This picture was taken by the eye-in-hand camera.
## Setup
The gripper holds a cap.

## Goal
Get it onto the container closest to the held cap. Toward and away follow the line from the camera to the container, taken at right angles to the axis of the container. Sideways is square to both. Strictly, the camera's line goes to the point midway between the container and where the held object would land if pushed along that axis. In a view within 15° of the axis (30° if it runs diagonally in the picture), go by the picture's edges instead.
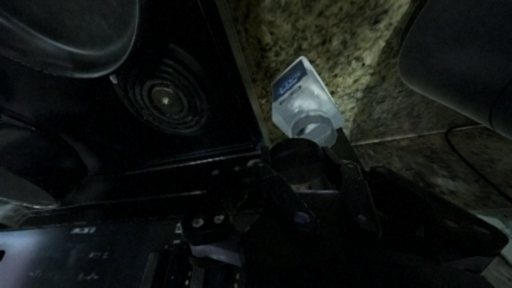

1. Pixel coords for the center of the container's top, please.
(314, 139)
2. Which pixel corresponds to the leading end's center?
(294, 156)
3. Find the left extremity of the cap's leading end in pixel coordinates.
(268, 160)
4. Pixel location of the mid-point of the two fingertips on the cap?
(293, 153)
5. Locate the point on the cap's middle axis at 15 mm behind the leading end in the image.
(295, 168)
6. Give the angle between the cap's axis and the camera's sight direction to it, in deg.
52 deg
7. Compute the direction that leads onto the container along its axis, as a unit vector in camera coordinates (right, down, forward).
[0.07, -0.68, 0.73]
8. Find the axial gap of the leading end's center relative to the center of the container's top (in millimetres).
27 mm
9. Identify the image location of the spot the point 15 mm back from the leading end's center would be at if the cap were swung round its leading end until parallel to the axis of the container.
(295, 167)
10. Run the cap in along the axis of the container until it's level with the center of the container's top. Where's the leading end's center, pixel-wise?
(291, 138)
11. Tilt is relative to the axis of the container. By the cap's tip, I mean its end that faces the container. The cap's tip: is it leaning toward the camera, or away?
toward
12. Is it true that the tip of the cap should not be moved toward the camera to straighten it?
Yes
